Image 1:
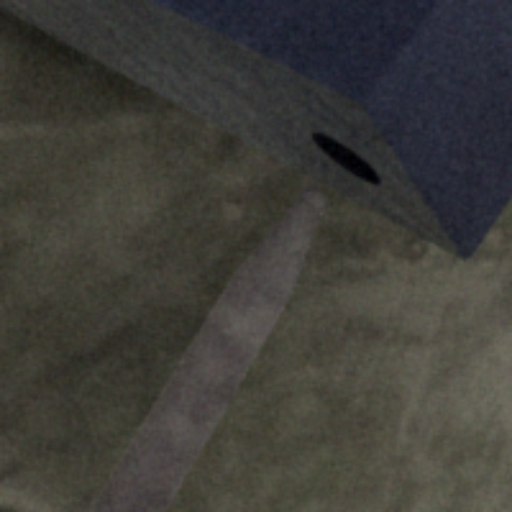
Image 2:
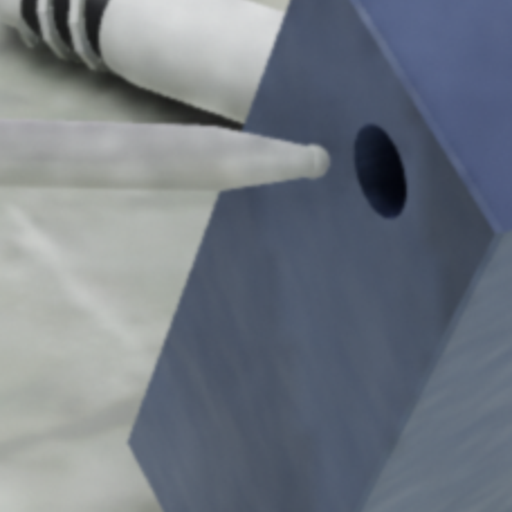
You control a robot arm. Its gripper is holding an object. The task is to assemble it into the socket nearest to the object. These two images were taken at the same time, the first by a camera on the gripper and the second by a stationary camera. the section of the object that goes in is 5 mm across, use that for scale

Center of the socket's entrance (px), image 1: [346, 158]
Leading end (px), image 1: [319, 190]
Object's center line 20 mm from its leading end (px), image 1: [202, 385]
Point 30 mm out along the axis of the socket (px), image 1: [138, 441]
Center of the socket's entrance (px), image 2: [379, 171]
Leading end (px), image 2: [327, 162]
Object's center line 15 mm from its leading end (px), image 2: [156, 157]
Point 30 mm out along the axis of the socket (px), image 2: [33, 270]
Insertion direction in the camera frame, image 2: [0.87, -0.25, 0.43]
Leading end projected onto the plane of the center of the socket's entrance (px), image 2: [372, 149]
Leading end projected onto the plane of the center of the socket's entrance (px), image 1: [346, 153]
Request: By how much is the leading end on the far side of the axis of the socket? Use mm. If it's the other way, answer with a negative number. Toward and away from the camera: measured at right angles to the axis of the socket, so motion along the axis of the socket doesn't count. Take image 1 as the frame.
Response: -2
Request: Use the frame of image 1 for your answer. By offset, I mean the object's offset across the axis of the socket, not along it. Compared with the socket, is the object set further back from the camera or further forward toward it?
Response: Further forward
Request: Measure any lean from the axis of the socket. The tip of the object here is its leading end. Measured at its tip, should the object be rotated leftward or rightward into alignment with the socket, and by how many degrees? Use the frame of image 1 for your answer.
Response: Rightward, 5°
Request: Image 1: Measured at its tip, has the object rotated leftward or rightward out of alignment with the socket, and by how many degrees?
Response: Leftward, 5°
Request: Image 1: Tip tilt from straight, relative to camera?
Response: 15° away from the camera.
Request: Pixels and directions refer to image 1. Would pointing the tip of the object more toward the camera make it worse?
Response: No
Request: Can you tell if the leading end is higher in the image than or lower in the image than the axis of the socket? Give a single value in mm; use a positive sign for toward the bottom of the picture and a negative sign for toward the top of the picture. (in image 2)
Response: -2
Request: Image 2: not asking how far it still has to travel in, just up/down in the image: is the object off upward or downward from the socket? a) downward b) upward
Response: b
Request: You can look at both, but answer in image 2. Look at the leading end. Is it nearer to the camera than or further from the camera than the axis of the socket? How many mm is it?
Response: 0 mm
